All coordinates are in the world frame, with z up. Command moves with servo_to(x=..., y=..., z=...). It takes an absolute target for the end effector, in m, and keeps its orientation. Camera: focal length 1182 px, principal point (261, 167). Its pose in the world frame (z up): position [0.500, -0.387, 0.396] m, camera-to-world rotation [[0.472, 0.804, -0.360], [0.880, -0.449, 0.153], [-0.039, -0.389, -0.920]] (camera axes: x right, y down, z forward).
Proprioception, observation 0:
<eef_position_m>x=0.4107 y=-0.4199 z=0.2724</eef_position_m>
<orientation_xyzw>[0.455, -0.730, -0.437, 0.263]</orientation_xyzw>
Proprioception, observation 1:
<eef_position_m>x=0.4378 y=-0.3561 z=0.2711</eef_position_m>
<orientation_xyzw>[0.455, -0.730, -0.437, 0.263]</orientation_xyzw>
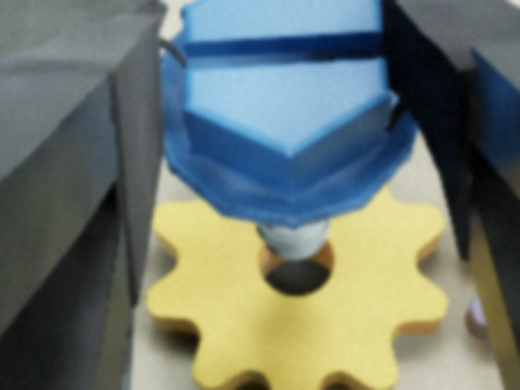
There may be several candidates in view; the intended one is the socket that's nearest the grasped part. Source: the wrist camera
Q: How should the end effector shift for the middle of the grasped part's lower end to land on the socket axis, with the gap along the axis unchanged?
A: servo_to(x=0.4362, y=-0.3553, z=0.2711)
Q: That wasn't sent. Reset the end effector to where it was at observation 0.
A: servo_to(x=0.4107, y=-0.4199, z=0.2724)
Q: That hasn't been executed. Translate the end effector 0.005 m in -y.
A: servo_to(x=0.4378, y=-0.3611, z=0.2711)
